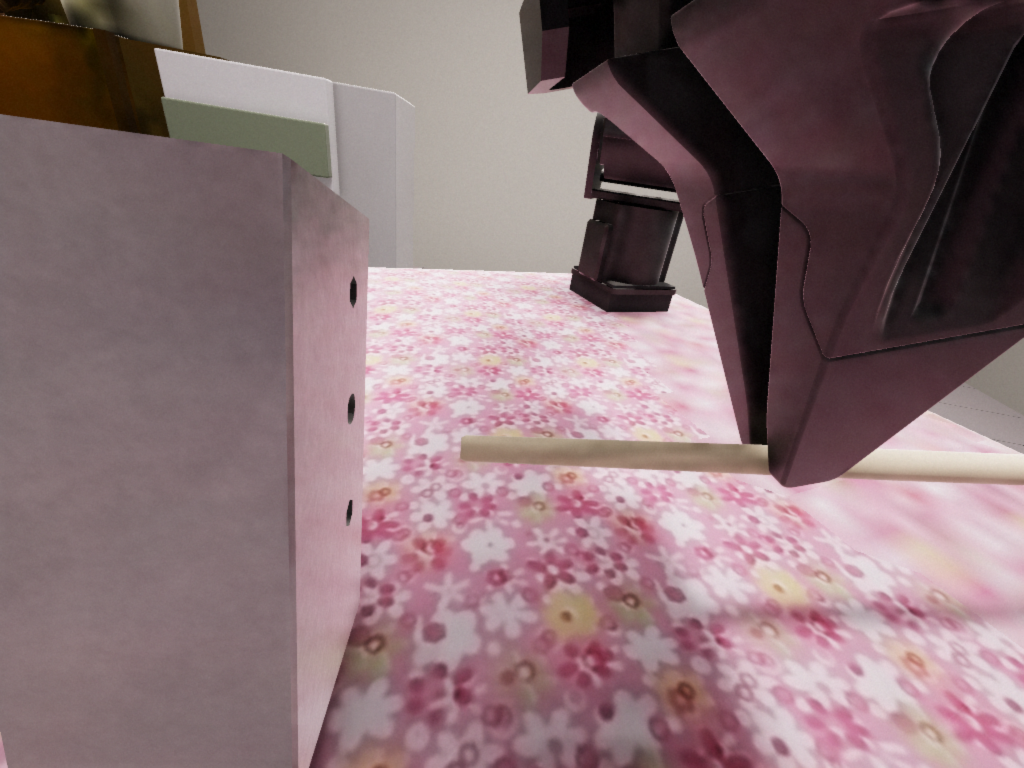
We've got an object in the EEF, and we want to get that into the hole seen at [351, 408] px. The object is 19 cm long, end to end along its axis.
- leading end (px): (460, 447)
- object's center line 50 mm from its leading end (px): (725, 458)
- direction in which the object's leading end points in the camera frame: [-0.99, -0.06, -0.13]
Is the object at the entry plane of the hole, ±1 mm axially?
no
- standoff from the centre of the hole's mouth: 20 mm
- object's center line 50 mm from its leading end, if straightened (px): (723, 460)
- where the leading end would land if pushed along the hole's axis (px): (341, 442)
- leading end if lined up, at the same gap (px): (462, 415)
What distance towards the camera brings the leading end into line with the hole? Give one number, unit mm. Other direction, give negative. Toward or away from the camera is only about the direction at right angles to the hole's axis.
-5
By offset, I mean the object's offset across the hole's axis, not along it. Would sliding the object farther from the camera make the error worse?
No
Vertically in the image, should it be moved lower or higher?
Higher
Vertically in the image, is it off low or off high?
Low
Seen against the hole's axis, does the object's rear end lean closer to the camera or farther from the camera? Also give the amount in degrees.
closer, 1°
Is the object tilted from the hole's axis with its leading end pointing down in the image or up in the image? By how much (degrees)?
0°
